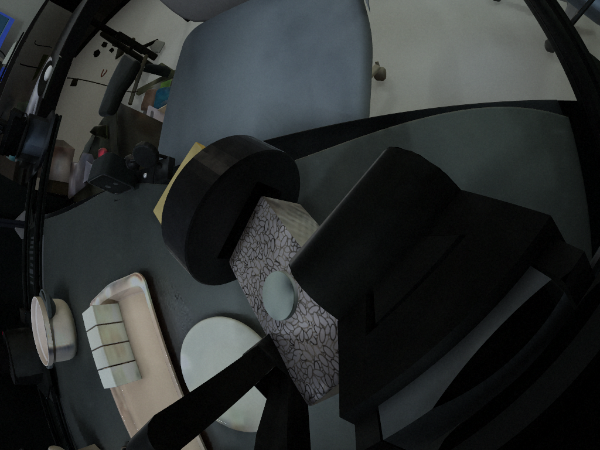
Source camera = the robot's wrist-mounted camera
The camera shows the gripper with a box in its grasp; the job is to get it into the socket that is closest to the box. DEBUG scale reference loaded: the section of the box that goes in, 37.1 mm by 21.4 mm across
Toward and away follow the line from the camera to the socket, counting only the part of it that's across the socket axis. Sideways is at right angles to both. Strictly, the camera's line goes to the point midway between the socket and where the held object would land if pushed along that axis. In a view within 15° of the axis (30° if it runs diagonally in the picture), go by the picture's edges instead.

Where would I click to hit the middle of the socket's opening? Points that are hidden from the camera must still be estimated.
[250, 223]
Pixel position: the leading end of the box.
[263, 232]
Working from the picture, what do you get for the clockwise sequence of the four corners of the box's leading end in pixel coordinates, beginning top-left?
[261, 194], [299, 203], [264, 263], [227, 261]
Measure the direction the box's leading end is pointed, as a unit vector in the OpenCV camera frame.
[-0.49, -0.60, 0.63]
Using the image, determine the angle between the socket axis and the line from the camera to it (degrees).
58.1 deg
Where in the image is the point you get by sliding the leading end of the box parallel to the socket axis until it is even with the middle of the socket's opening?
[253, 225]
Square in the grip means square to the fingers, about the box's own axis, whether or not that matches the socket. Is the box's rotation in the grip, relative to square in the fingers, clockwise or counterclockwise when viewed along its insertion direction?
Counterclockwise
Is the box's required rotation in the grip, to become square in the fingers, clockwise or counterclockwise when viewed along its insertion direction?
Clockwise
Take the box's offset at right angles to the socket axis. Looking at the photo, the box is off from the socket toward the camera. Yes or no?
No
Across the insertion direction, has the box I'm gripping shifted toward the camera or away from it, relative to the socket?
It has shifted away from the camera.
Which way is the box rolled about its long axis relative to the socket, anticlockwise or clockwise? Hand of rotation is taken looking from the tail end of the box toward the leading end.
Anticlockwise
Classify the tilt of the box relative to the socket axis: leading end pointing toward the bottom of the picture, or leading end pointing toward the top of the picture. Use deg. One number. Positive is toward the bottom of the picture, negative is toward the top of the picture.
-15.0
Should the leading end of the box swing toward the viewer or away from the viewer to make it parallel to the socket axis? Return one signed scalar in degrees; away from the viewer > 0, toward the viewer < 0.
-15.2
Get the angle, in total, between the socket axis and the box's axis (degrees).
21.2 deg
